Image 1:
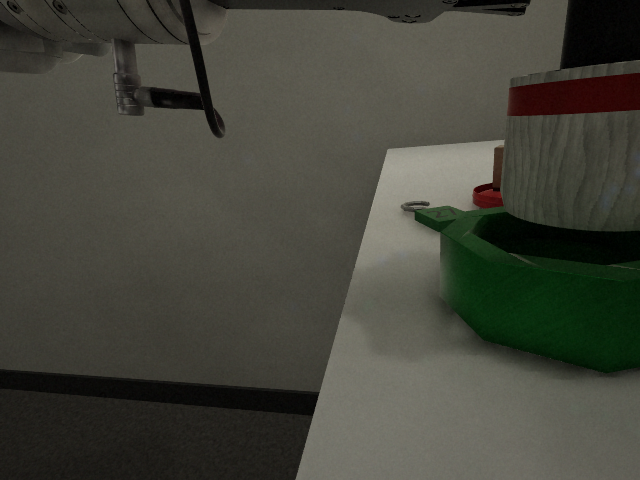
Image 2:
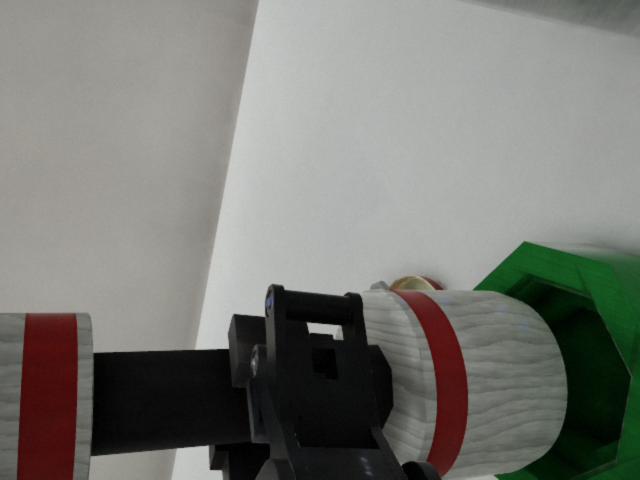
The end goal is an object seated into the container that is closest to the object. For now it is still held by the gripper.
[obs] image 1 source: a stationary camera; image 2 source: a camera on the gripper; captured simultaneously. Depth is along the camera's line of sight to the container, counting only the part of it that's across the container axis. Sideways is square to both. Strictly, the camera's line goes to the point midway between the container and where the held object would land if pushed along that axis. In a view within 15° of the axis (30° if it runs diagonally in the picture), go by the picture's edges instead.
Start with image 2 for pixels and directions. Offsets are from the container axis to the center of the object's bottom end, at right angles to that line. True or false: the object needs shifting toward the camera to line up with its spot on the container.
True

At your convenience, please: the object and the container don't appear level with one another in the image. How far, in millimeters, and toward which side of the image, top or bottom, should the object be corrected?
Toward the bottom, 0.8 mm

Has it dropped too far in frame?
No
